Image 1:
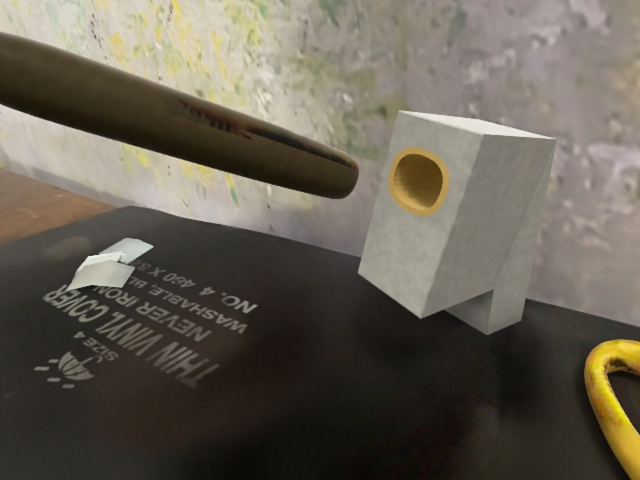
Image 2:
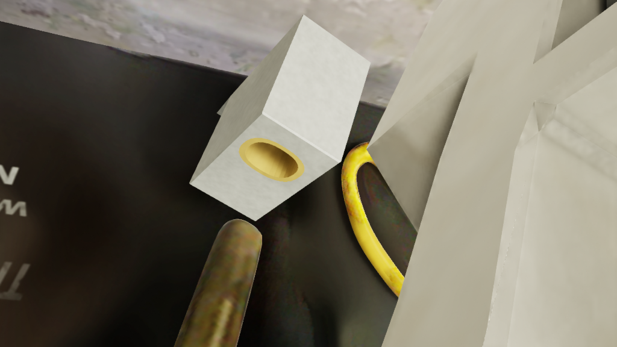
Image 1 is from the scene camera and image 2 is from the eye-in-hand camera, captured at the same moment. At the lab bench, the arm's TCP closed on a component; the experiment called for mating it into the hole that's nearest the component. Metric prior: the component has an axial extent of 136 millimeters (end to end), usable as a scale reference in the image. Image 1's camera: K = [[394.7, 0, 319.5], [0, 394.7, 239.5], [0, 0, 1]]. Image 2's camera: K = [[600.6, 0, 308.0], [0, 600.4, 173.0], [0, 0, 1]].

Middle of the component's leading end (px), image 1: [345, 177]
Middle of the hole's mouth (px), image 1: [416, 181]
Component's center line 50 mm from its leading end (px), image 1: [121, 105]
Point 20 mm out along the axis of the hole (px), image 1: [366, 184]
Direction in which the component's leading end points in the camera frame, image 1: [0.73, 0.11, 0.68]
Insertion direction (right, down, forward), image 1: [0.78, -0.13, 0.62]
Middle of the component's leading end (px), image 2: [242, 230]
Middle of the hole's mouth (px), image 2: [271, 160]
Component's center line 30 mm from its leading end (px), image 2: [214, 319]
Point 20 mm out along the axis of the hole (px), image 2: [250, 214]
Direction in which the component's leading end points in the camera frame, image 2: [0.15, -0.64, 0.75]
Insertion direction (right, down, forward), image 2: [0.26, -0.78, 0.57]
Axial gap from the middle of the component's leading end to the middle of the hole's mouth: 0.0267 m
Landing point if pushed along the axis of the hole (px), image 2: [271, 156]
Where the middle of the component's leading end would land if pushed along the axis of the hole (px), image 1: [415, 174]
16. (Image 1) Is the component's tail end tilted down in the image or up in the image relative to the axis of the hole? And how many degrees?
Up, 14.1 degrees
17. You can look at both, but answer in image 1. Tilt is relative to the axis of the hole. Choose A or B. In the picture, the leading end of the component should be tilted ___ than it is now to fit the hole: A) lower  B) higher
B
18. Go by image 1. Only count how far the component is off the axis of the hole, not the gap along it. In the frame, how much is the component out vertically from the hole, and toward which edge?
1.9 mm, toward the top edge
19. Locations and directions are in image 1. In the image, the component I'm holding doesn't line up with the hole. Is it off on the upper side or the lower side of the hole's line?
upper
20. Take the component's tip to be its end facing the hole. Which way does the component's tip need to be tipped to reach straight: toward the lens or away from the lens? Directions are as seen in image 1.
Toward the lens, by 3.5°.
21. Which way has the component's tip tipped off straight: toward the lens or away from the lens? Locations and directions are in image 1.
Away from the lens, by 3.5°.
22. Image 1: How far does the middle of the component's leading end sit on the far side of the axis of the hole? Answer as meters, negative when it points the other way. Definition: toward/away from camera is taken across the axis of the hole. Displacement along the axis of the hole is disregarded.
0.0004
